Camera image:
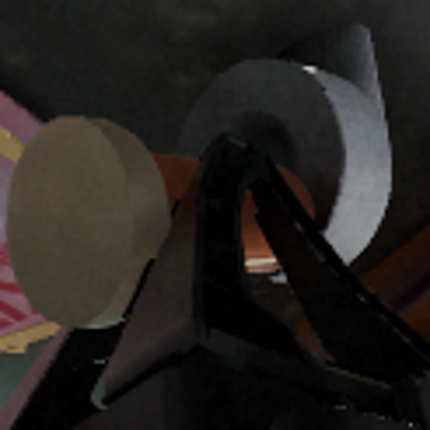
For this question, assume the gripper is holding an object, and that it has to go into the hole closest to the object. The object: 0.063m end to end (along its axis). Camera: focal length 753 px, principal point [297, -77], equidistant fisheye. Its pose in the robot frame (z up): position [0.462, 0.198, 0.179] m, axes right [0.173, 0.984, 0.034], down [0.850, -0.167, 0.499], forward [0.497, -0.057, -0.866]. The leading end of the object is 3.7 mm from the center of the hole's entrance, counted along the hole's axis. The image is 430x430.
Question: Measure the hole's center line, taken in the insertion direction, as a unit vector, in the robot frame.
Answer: [0.75, 0.52, -0.41]
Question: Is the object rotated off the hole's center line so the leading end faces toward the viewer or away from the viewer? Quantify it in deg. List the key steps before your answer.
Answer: If it were straight, the object would be seen about 41° from end-on
It's seen about 38° from end-on
Its tail end leans 41 - 38 = 3° toward the viewer, so its leading end points away from the viewer
Answer: away, 3 degrees
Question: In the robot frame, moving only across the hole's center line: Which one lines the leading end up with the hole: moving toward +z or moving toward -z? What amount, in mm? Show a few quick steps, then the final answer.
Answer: Move toward the bottom of the picture ≈ -11.9 mm, along [0.59, -0.26, 0.76]
Move away from the viewer ≈ 13.4 mm, along [0.29, -0.82, -0.50]
z: -11.9 × 0.76 + 13.4 × -0.5 = -15.7 mm
Answer: -z, 15.7 mm
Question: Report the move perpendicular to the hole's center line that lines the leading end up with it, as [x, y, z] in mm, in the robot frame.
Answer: [-3.2, -7.9, -15.8]
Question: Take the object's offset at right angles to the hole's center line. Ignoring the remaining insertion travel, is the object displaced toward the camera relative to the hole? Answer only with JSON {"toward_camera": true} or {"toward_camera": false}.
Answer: {"toward_camera": true}
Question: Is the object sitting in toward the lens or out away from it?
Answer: in
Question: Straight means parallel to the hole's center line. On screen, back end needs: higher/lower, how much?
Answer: Higher, 4°
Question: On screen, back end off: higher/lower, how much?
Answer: Lower, 4°
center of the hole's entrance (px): [249, 166]
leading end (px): [273, 217]
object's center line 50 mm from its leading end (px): [111, 214]
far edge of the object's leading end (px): [234, 211]
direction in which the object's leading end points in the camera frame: [0.59, 0.30, 0.75]
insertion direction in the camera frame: [0.62, 0.35, 0.70]
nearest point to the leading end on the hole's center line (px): [239, 165]
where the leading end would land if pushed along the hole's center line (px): [283, 218]
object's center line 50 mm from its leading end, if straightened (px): [106, 196]
